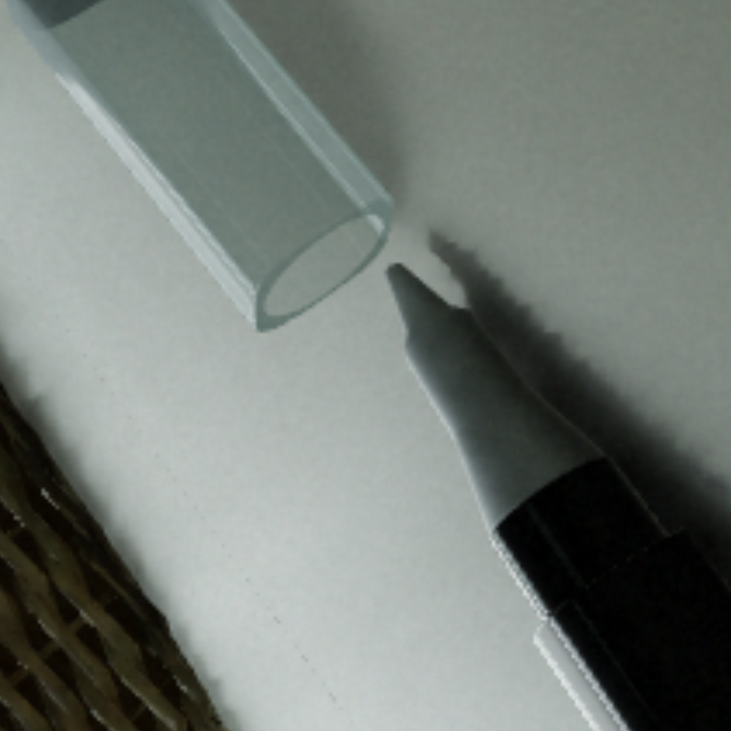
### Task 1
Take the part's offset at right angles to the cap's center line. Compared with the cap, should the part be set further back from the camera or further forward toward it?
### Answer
Further forward
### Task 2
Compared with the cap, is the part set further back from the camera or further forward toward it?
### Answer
Further back
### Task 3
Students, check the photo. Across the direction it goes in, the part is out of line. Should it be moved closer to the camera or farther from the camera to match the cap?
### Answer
Closer
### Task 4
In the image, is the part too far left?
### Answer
No
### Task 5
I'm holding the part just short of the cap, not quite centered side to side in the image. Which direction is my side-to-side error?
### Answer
Rightward.
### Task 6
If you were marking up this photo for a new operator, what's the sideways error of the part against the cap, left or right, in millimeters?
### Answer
Right, 3.2 mm
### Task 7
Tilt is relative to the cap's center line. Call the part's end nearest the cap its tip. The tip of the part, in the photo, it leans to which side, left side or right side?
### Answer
right
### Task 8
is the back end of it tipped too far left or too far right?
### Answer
left
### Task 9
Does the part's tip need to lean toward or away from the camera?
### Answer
It needs to lean toward the camera.
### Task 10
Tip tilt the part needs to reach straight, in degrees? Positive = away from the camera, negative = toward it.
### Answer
-2.2°
